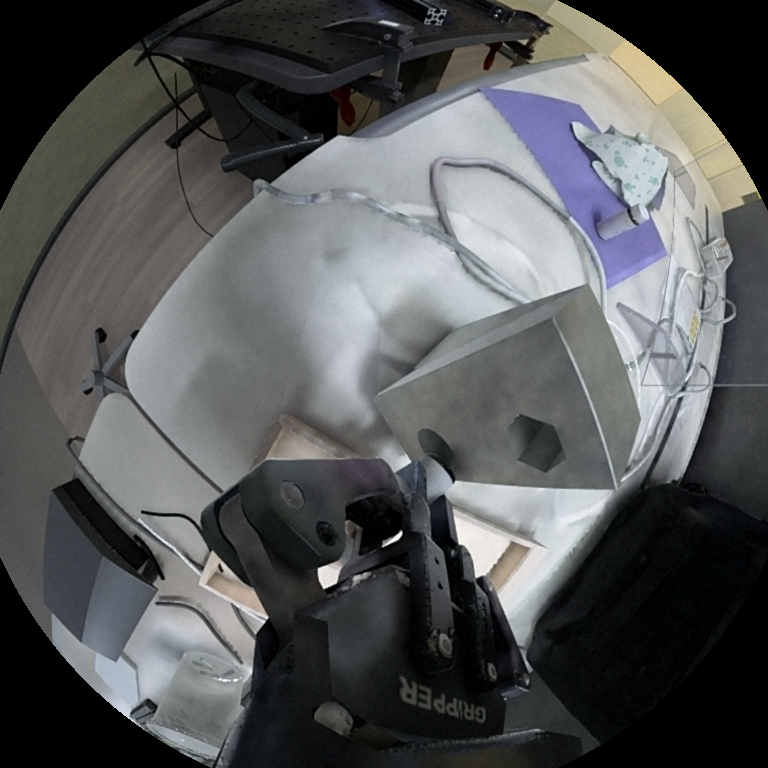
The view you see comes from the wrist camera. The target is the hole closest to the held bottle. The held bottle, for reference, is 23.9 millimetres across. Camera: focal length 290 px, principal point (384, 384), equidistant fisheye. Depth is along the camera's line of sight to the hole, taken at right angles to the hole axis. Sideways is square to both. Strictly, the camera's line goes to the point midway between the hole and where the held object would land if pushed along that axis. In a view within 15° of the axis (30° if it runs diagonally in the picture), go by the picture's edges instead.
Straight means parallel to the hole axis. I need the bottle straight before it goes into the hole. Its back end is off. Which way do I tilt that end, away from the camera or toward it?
Toward the camera.
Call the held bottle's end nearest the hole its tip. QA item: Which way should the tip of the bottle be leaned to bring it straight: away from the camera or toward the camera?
The tip should be leaned 10° away from the camera.
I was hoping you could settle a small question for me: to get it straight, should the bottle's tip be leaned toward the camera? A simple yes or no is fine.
No
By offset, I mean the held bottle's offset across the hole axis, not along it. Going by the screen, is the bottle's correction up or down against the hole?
The correction is up on the screen.
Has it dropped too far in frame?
Yes
